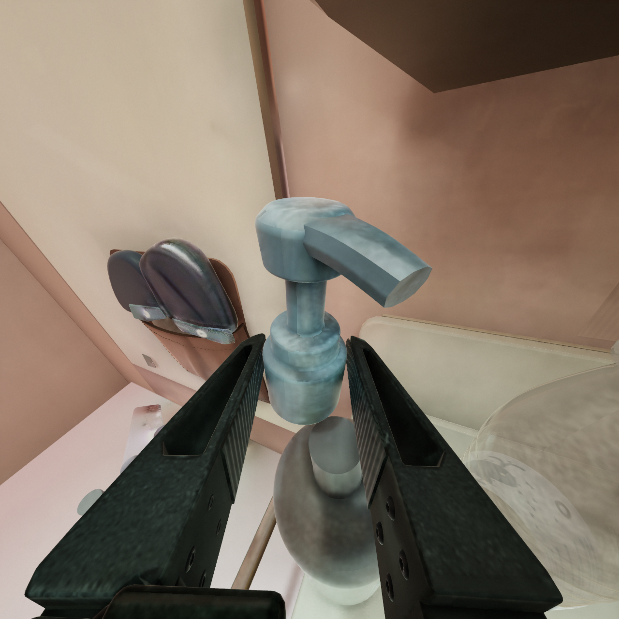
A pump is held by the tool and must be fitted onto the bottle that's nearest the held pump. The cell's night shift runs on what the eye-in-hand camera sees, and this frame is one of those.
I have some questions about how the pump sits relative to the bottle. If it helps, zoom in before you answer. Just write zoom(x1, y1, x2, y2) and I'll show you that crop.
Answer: zoom(160, 200, 520, 560)
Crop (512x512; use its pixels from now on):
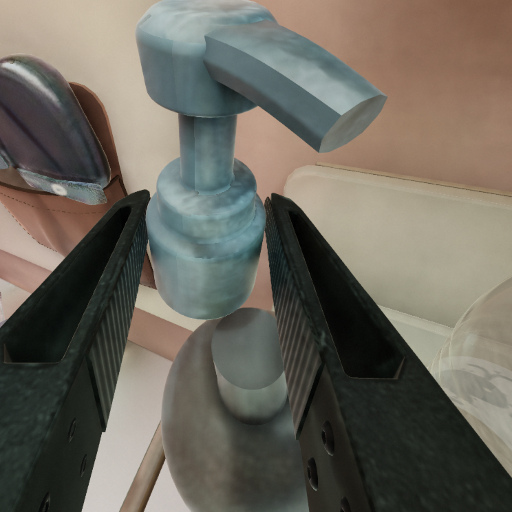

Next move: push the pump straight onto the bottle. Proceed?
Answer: No. Swing the pump's upper end 6.9° left and 2.8° away from the camera, pivoting on its bottom. Move the pump 0.0103 m right and 0.0114 m towards the camera. Then guide it straight on.

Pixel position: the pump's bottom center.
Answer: (205, 270)

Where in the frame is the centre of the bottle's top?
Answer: (249, 344)

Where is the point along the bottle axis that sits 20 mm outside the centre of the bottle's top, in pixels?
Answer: (247, 309)

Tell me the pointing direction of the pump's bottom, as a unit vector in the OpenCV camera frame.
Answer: [-0.02, 0.80, 0.59]

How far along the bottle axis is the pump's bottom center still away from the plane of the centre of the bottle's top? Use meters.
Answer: 0.0235 m

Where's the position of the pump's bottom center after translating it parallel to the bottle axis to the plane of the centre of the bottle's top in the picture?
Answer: (213, 313)

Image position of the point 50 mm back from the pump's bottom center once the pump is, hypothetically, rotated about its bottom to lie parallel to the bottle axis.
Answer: (177, 120)
